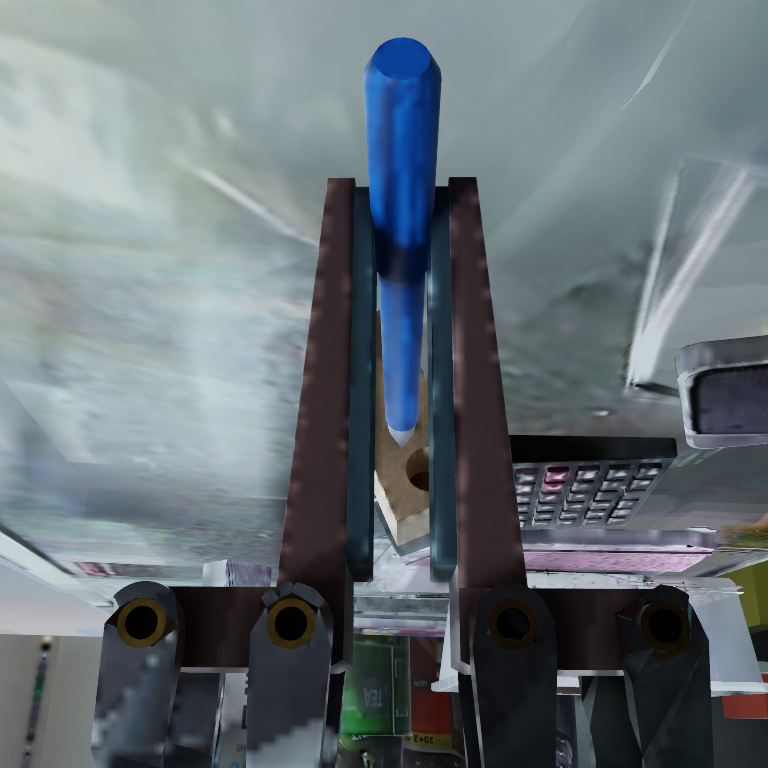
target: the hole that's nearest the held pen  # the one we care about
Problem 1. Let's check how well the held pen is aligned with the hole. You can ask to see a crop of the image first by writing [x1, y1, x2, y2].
[300, 340, 490, 530]
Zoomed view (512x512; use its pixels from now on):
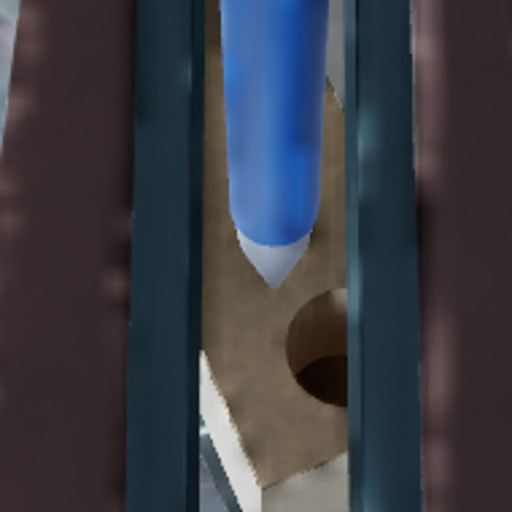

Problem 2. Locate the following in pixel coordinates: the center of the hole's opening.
[346, 347]

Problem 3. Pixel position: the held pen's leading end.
[274, 285]

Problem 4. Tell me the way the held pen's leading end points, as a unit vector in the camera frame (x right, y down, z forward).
[0.02, 0.41, 0.91]

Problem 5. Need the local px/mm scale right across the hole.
9.6

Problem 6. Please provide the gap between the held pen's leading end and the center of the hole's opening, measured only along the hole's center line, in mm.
5.9 mm

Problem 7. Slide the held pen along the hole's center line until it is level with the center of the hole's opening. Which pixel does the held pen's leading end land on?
[274, 302]

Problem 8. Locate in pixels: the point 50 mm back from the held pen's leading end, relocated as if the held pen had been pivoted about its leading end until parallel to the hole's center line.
[273, 96]

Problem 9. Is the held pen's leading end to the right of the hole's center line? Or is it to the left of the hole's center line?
left

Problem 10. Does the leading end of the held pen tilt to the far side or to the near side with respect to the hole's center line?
near side

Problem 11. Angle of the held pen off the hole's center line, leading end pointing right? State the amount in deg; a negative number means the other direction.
0

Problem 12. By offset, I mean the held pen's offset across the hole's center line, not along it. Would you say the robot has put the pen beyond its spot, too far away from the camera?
Yes

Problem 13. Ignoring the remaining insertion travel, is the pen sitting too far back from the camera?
Yes.
